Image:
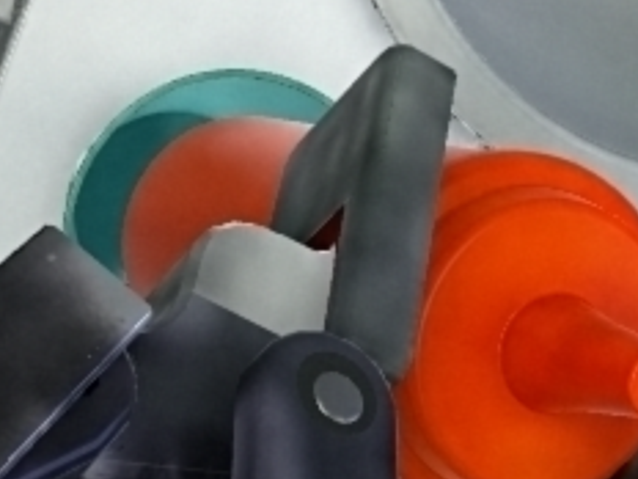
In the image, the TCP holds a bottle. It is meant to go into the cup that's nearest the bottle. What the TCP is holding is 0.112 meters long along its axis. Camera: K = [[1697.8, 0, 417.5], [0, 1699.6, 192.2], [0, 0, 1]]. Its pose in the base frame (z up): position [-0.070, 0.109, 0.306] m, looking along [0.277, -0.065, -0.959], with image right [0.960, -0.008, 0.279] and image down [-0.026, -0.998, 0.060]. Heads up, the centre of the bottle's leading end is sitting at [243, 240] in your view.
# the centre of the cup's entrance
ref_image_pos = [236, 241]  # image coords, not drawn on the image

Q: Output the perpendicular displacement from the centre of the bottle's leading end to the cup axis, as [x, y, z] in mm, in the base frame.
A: [-0.3, -0.4, 0.0]
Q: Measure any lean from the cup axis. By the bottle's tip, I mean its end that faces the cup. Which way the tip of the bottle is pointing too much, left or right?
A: It points too much to the left.
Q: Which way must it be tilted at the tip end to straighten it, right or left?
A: right
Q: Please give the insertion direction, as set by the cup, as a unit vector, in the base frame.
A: [0.00, 0.00, -1.00]
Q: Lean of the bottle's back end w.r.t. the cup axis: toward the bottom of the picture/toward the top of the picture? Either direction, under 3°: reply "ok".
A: ok
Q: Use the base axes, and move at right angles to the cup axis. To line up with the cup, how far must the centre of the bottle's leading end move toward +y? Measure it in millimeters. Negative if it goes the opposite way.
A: 0
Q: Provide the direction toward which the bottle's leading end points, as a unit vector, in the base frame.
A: [-0.12, 0.02, -0.99]
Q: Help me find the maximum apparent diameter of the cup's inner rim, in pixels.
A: 330 px
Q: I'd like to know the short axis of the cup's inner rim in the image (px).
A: 319 px
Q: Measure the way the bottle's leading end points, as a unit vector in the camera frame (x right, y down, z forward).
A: [-0.39, -0.08, 0.92]
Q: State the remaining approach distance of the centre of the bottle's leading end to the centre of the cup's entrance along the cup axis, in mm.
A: Can't tell exactly when looking along the axis: about 0 to 20 mm. A side view would help.
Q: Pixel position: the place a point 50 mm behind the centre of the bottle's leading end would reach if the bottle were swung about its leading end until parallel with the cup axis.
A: [324, 280]
